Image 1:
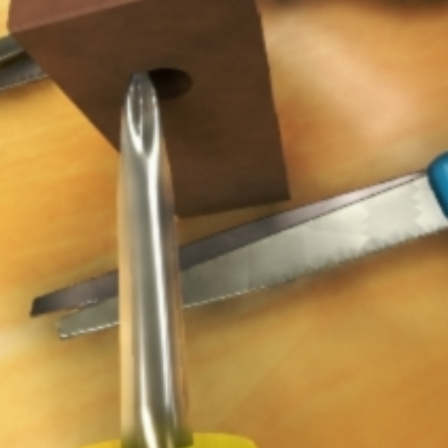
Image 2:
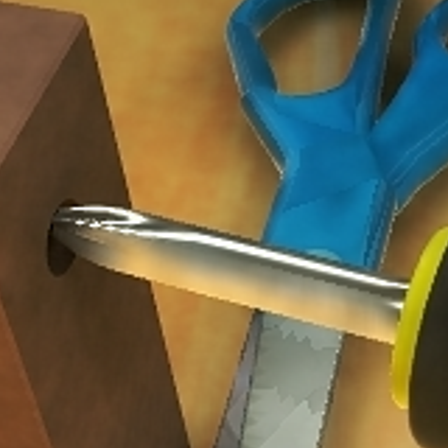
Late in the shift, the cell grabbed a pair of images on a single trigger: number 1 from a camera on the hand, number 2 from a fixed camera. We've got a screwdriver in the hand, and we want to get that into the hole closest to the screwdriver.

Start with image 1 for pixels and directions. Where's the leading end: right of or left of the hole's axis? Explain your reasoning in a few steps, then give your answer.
Leading end at [139, 77], hole at [162, 85]
Gap along the axis ≈ 0.9 mm
Pushed straight in, it lands at [139, 70]
Its miss has a component of 22.2 px left
Scale that way ≈ 7.76 px/mm
Offset = 22.2 / 7.76 = 2.9 mm
Answer: Left
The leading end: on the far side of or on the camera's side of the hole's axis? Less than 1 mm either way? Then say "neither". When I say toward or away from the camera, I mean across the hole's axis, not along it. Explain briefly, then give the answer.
Image 1: leading end at [139, 77], hole at [162, 85]
Image 2: leading end at [56, 222], hole at [64, 237]
Let g be the gap along the axis, d the offset away from image 1's camera, and s the offset to the right in image 1
s ≈ -2.9 mm
In image 1 it looks -1.3 mm out along the axis: 0.85 g + 0.53 d + 0.01 s = -1.3
In image 2 it looks -1.3 mm across the axis (down is positive): 0.79 d - 0.61 s = -1.3
Solving: g = 0.9 mm, d = -3.9 mm
Answer: Camera's side
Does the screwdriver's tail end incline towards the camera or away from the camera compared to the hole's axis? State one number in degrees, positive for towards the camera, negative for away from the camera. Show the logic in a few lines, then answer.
If it were straight, the screwdriver would be seen about 56° from end-on
It's seen about 60° from end-on
Its tail end leans 60 - 56 = 4° away from the camera, so its leading end points towards the camera
Answer: -4
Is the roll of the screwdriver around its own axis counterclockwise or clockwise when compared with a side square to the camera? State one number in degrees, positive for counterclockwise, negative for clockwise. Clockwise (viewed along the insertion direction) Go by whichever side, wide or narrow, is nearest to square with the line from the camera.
2
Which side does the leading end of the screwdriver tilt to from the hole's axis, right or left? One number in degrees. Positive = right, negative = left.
1
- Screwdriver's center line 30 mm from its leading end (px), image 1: [152, 357]
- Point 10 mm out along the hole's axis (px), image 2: [156, 256]
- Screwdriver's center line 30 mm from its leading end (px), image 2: [348, 300]
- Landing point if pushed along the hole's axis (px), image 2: [47, 220]
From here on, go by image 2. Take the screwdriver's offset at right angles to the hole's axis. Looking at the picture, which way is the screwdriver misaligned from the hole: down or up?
Up
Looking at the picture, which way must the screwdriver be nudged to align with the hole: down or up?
Down
